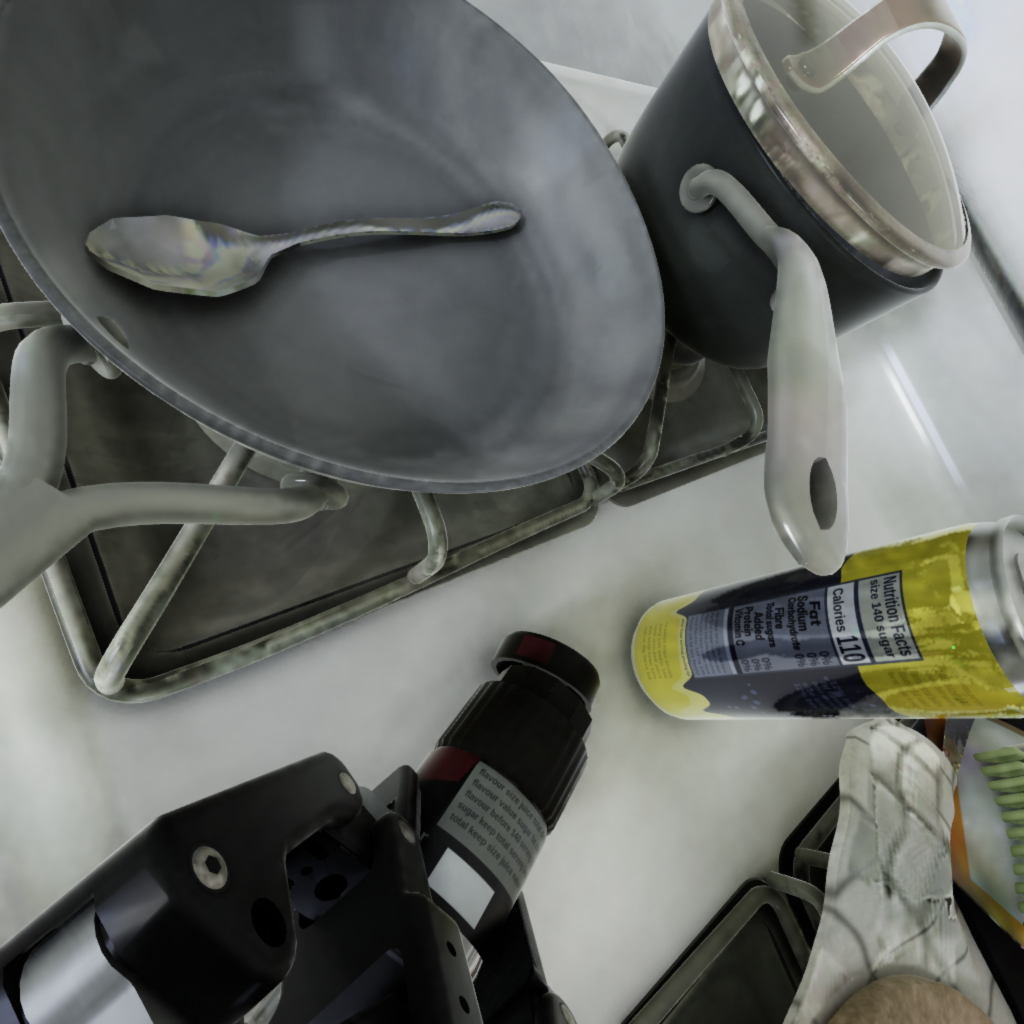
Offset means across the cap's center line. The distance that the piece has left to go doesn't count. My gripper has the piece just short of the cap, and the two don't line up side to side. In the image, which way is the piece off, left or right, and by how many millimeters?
Right, 4 mm
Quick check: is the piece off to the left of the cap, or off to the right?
It's off to the right.
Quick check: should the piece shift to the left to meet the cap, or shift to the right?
It should shift to the left.
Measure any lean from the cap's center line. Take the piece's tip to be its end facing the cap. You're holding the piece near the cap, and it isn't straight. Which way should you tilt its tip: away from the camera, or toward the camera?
toward
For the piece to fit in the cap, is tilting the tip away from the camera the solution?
No
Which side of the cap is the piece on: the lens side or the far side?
the lens side
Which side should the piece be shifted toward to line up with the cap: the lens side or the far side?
the far side
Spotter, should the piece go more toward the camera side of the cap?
No
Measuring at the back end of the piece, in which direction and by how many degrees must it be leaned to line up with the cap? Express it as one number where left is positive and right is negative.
-8°
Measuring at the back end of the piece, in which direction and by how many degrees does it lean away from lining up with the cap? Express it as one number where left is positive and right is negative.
+8°
